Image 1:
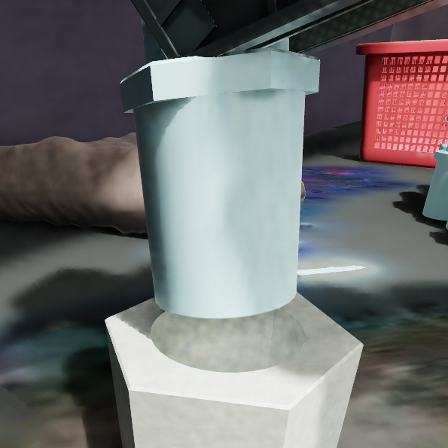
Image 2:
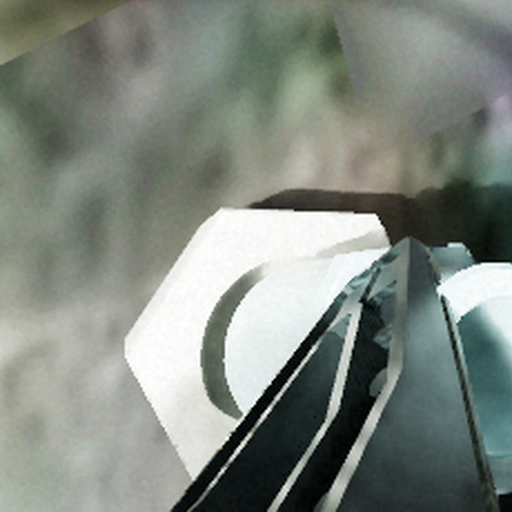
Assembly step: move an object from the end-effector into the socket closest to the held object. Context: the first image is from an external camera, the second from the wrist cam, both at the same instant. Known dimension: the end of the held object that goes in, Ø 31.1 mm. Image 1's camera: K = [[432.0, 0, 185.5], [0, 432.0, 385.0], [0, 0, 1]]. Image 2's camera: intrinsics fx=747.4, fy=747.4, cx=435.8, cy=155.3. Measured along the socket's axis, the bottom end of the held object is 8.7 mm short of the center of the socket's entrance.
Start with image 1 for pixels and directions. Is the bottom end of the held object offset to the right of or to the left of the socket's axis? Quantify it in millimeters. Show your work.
Leading end at [224, 295], socket at [226, 329]
Gap along the axis ≈ 8.7 mm
Pushed straight in, it lands at [223, 329]
Its miss has a component of 3.6 px left
Scale that way ≈ 4.26 px/mm
Offset = 3.6 / 4.26 = 0.8 mm
=> Left, 0.8 mm
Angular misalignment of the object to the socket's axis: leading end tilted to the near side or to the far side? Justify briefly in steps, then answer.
Leading end at [224, 295]
30 mm back along its center line: [219, 142]
If it were straight, that would be at [230, 142]
The difference has a component of 2.6 px to the far side
At about 0.72 px/mm, that's 2.6 / 0.72 = 3.6 mm
Its rear end leans asin(3.6 / 30) = 7° that way, so its leading end points to the near side
=> Near side
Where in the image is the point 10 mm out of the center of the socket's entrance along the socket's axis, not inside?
[228, 289]
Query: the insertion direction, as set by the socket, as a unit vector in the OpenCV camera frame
[0.02, 0.81, 0.59]
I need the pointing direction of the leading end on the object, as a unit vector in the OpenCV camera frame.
[0.08, 0.87, 0.48]
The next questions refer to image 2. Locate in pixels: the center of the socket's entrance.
[298, 350]
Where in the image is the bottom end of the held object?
[310, 349]
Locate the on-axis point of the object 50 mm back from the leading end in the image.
[454, 368]
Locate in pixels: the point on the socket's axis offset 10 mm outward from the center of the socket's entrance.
[309, 354]
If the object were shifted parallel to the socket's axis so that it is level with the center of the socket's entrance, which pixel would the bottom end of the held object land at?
[300, 345]
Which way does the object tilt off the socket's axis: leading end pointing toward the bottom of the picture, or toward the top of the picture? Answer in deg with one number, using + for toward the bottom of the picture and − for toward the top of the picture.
1
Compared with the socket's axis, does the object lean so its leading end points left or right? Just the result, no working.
Left
